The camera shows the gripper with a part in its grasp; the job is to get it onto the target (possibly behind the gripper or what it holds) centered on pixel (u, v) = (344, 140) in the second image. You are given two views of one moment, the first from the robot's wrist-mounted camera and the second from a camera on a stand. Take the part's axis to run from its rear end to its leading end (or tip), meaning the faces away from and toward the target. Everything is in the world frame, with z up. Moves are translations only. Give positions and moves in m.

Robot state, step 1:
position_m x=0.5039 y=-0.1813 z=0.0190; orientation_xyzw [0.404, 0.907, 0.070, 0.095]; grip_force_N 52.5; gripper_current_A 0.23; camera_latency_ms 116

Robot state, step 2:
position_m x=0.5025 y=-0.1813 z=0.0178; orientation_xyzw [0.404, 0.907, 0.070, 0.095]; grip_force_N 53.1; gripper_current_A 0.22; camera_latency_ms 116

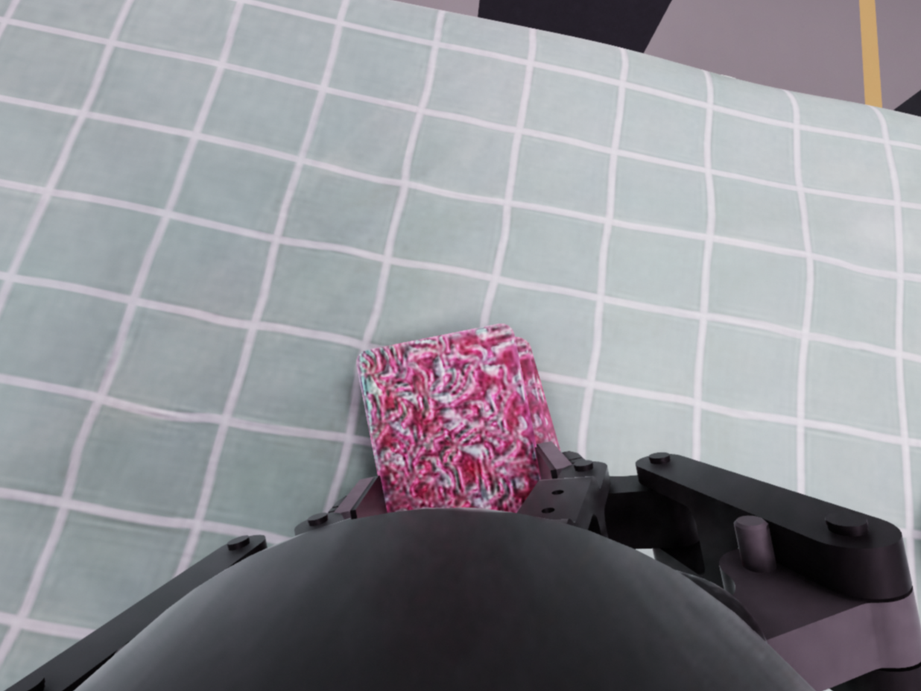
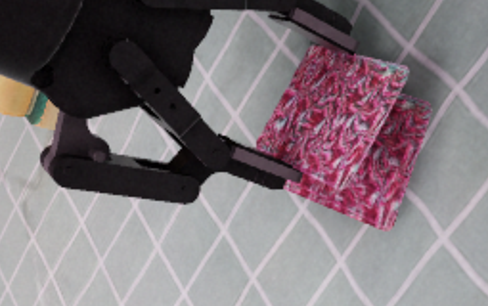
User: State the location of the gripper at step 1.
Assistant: x=0.5039 y=-0.1813 z=0.0190
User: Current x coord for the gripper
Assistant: 0.5025
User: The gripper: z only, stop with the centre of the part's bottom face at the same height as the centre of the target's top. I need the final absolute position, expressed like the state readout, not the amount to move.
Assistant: x=0.5025 y=-0.1813 z=-0.0016
